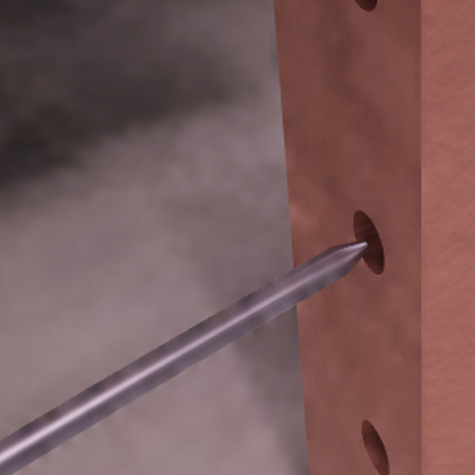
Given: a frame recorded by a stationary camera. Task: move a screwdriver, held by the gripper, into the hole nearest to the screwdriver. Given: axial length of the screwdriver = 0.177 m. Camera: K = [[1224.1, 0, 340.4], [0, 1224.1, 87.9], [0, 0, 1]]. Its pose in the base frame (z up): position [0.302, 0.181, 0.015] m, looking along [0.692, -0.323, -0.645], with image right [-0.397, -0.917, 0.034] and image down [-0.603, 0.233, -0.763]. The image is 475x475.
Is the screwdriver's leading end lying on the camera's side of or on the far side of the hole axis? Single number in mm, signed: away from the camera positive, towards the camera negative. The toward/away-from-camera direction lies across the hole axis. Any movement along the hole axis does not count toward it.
-5

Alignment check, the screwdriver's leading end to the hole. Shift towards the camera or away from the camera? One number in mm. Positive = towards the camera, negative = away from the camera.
-5

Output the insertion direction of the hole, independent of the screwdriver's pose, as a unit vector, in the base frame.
[0.07, -1.00, 0.00]
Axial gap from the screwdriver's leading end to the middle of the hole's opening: 2 mm

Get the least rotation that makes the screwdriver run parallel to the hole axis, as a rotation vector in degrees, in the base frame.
[10, 1, -5]
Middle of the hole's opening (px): [368, 242]

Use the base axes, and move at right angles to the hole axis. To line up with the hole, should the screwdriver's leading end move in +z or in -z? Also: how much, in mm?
4 mm -z
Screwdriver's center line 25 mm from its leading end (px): [208, 339]
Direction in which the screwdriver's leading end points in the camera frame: [0.83, -0.46, 0.31]
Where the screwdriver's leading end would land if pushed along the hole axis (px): [380, 239]
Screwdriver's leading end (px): [365, 244]

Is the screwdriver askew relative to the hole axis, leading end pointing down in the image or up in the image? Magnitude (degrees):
10° up

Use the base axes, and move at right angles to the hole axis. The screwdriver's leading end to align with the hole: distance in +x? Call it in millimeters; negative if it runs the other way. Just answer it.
3

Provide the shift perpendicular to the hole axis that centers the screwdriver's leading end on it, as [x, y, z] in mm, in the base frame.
[3.1, 0.2, -3.6]

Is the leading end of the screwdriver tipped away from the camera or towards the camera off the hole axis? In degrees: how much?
5° towards
